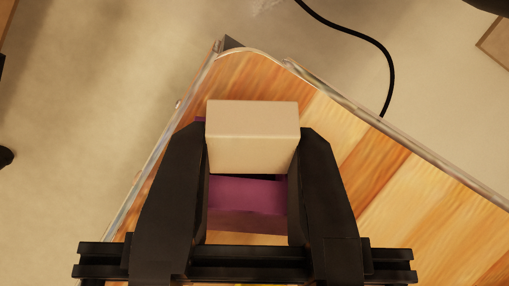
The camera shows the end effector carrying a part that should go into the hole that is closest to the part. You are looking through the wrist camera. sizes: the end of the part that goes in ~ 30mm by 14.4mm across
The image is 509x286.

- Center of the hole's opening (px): (247, 161)
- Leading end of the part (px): (248, 157)
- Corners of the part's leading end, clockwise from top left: (211, 141), (285, 142), (287, 174), (209, 174)
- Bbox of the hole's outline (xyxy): [207, 141, 285, 181]
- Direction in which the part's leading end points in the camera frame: [-0.06, 0.45, 0.89]
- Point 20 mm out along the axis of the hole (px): (255, 133)
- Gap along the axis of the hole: 2.7 mm
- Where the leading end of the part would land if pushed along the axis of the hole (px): (247, 161)
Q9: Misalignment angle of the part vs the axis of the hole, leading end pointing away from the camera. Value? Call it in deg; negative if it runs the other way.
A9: 8
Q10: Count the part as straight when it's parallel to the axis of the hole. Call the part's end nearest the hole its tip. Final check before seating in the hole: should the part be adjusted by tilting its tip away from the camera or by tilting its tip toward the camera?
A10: It should be adjusted by tilting its tip 8° toward the camera.
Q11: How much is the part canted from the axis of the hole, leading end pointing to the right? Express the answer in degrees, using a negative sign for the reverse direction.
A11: 4
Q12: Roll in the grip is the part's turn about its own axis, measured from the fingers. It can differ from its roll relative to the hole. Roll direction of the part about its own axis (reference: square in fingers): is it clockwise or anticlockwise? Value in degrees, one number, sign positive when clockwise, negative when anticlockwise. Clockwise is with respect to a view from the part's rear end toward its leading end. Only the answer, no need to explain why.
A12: -1
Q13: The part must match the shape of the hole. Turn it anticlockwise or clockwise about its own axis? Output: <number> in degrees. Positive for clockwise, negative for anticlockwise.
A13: 3
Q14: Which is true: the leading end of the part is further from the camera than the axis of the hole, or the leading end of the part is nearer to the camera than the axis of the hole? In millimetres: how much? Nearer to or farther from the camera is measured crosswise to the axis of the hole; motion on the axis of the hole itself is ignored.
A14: Further, 0.2 mm
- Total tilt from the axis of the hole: 9 degrees
